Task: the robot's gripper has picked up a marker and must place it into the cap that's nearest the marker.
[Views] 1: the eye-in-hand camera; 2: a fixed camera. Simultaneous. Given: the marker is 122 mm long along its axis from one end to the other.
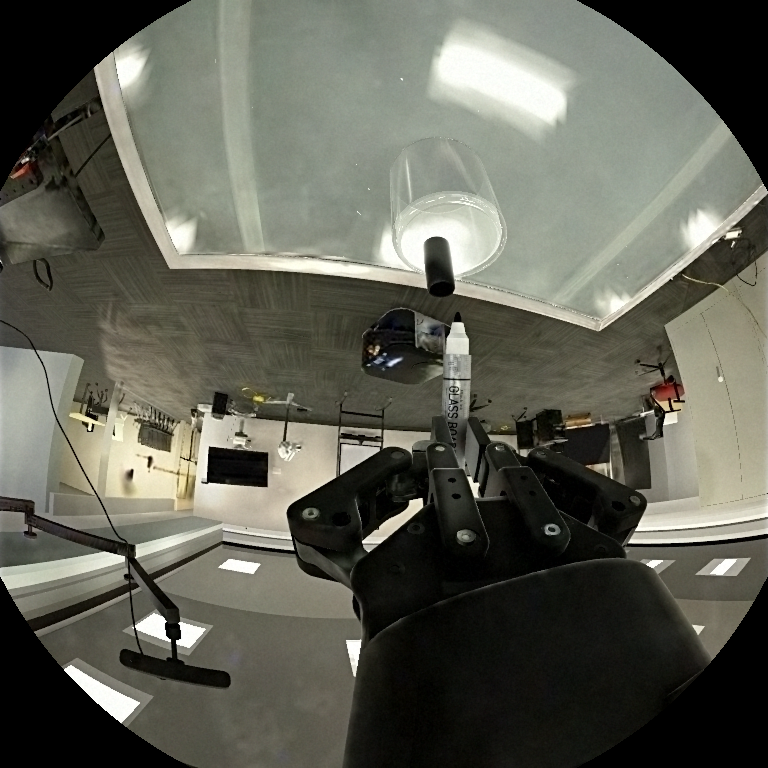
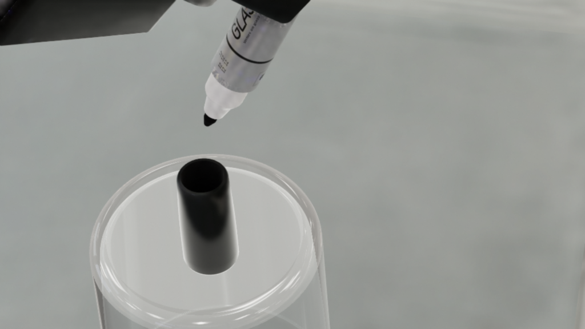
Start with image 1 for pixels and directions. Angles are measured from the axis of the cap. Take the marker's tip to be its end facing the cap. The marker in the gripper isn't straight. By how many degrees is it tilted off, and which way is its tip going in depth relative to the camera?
24°, tip toward the camera

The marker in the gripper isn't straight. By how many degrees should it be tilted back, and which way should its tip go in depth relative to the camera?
24°, tip away from the camera

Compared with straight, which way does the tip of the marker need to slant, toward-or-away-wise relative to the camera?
Away from the camera

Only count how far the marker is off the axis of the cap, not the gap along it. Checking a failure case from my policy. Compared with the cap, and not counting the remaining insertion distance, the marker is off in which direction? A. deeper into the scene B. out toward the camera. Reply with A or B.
A

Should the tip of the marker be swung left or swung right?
It should be swung left.

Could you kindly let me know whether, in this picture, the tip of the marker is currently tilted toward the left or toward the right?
The tip is tilted toward the right.

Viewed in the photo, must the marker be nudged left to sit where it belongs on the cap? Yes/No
Yes

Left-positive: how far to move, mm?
7.9 mm

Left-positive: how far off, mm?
-7.9 mm
